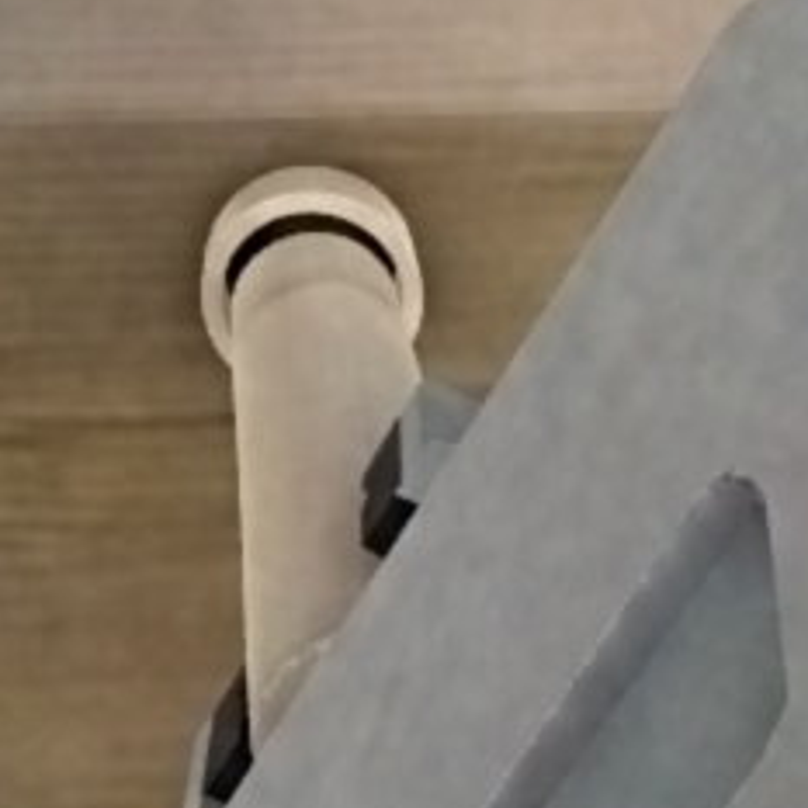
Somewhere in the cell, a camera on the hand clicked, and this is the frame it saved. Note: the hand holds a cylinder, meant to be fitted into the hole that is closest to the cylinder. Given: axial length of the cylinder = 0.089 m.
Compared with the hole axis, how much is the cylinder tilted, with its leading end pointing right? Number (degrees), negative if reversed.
-3
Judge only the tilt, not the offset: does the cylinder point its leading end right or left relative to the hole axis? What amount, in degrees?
Left, 3 degrees
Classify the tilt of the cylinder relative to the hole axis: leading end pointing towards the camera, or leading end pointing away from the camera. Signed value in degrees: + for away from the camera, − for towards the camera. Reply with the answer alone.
-5
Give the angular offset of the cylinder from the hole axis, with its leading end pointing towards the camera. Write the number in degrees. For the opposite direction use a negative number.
5
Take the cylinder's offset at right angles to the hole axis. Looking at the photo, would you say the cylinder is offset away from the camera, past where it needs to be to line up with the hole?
No
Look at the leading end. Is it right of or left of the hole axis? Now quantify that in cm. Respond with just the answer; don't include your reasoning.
Right, 0.03 cm
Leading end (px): [314, 307]
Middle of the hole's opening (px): [312, 298]
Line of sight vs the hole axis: 25 degrees
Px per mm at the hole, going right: 5.5
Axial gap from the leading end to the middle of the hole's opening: 0.75 cm
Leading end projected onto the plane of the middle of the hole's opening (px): [313, 288]
